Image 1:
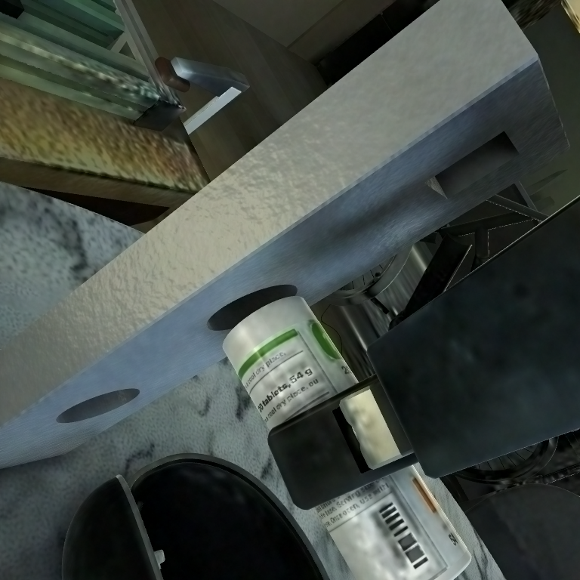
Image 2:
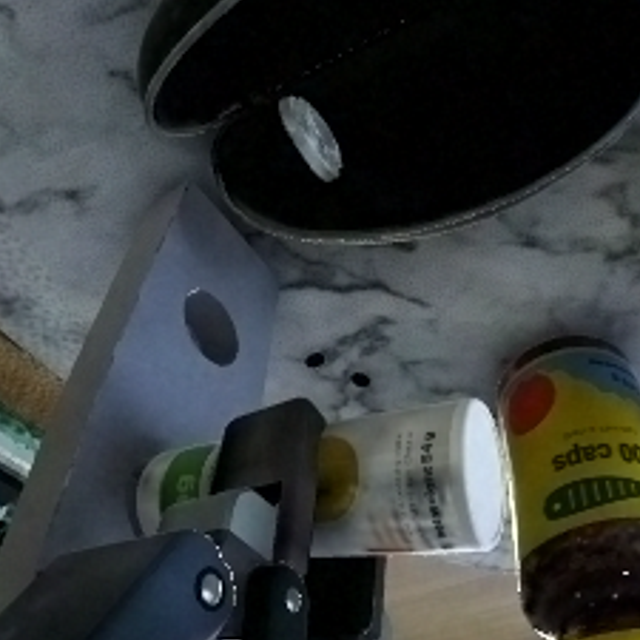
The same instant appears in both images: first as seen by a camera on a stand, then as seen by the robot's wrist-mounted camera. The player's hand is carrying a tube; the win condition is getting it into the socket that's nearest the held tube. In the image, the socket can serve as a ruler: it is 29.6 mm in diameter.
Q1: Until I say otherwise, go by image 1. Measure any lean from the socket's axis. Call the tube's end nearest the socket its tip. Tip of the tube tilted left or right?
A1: Left
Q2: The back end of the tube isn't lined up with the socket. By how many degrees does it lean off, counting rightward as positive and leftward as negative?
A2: +8°
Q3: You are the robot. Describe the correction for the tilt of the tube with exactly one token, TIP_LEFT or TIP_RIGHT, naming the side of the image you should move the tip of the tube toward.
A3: TIP_RIGHT
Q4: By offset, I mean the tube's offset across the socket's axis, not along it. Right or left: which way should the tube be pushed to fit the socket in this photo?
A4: It should be pushed to the left.
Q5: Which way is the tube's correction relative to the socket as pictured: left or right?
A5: Left
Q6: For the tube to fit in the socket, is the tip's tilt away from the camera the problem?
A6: Yes
